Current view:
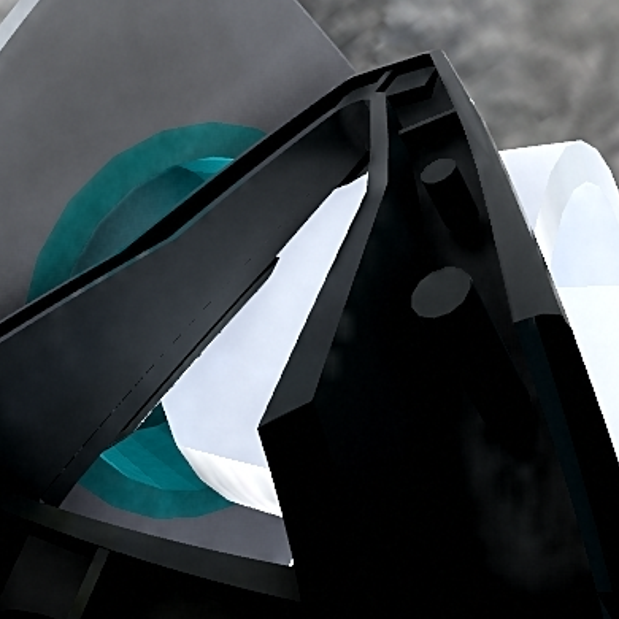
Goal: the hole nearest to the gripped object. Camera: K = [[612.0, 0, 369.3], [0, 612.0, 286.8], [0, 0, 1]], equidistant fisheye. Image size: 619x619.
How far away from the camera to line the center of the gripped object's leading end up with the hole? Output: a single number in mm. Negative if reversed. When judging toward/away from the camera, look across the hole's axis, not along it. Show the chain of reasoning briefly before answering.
Leading end at (290, 350), hole at (220, 331)
Gap along the axis ≈ 5.2 mm
Pushed straight in, it lands at (266, 341)
Its miss has a component of 46.6 px further from the camera
Scale that way ≈ 5.59 px/mm
Offset = 46.6 / 5.59 = 8.3 mm
So: -8.3

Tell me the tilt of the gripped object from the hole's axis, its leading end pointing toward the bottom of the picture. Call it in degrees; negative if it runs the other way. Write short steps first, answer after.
Leading end at (290, 350)
30 mm back along its center line: (493, 359)
If it were straight, that would be at (476, 415)
The difference has a component of 59.3 px toward the top of the picture
At about 9.31 px/mm, that's 59.3 / 9.31 = 6.4 mm
Its rear end leans asin(6.4 / 30) = 12° that way, so its leading end points toward the bottom of the picture
So: 12

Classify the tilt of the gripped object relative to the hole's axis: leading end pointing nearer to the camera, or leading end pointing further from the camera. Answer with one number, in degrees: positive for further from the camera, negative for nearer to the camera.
-2

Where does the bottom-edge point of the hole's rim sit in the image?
(164, 489)

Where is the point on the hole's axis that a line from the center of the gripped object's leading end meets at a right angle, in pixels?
(243, 340)
